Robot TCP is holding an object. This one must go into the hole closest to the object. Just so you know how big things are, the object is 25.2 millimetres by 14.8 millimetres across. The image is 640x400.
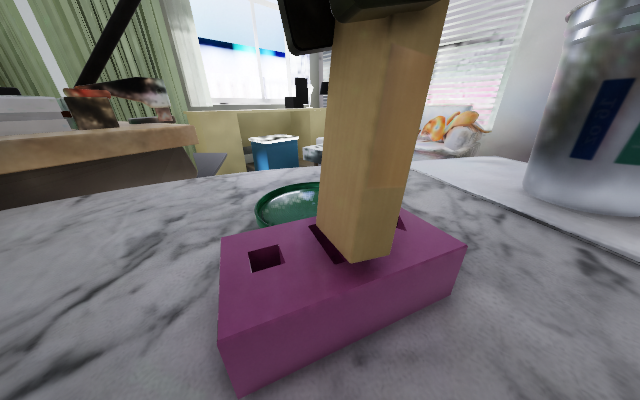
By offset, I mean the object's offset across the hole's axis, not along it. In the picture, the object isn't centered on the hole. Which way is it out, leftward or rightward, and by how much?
Rightward, 4.1 mm
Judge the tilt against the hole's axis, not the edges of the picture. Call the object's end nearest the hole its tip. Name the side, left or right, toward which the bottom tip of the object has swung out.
left
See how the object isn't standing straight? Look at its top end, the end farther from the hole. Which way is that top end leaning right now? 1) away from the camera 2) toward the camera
1
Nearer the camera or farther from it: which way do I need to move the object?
Farther from it.
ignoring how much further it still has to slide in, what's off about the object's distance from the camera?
it's too close
